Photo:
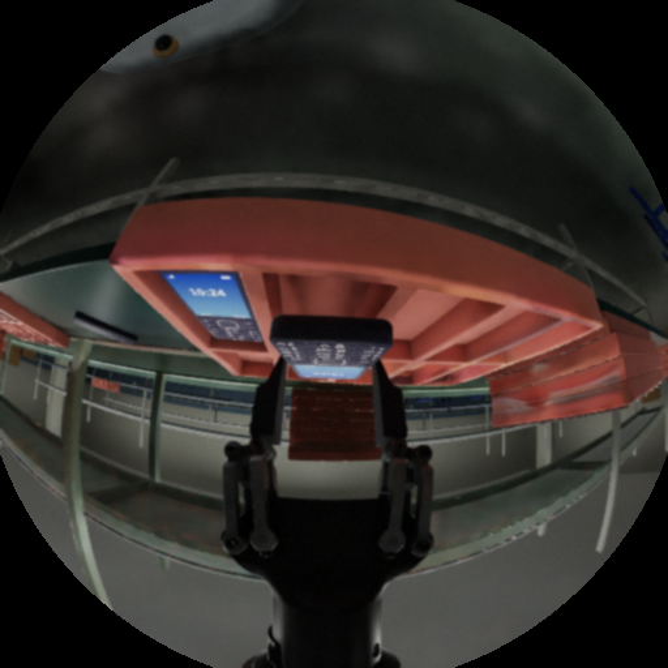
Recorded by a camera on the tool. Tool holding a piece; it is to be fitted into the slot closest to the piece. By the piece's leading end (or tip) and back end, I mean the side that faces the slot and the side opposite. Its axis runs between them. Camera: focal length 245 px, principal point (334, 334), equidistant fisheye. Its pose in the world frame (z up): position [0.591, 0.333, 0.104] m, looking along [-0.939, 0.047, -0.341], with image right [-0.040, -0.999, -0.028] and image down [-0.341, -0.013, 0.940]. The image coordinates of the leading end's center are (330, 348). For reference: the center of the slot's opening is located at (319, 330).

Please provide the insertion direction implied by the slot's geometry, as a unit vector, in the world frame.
[0.00, 0.00, -1.00]
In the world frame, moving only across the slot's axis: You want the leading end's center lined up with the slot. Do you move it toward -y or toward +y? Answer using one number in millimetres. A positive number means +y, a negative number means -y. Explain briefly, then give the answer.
Move to the right ≈ -8.3 mm, along [-0.09, -1.00, 0.00]
Move away from the viewer ≈ 2.8 mm, along [-1.00, 0.09, 0.00]
y: -8.3 × -1.0 + 2.8 × 0.09 = 8.6 mm
Answer: 8.6
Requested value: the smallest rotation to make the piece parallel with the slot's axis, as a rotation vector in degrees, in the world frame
[0, 3, 0]
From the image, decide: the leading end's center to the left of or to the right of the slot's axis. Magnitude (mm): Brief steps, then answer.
Leading end at (330, 348), slot at (319, 330)
Gap along the axis ≈ 13.7 mm
Pushed straight in, it lands at (330, 329)
Its miss has a component of 11.7 px to the right
Scale that way ≈ 1.41 px/mm
Offset = 11.7 / 1.41 = 8.3 mm
Answer: right, 8.3 mm
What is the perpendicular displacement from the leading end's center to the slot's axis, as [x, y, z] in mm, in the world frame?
[-2.0, 8.5, 0.0]
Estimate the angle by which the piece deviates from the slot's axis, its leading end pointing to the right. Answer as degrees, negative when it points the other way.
0
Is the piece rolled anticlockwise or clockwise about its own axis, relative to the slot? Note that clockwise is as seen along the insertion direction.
anticlockwise
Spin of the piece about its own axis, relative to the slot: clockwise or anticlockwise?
anticlockwise
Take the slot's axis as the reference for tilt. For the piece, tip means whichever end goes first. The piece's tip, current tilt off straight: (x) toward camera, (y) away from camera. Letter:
x
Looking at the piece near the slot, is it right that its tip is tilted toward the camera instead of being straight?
Yes
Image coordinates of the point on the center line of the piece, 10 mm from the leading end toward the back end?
(329, 363)
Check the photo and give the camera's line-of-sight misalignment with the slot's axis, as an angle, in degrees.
70°
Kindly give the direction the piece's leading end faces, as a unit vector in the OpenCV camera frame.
[0.03, -0.95, 0.30]
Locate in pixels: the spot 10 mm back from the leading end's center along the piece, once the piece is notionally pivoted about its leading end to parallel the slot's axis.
(329, 362)
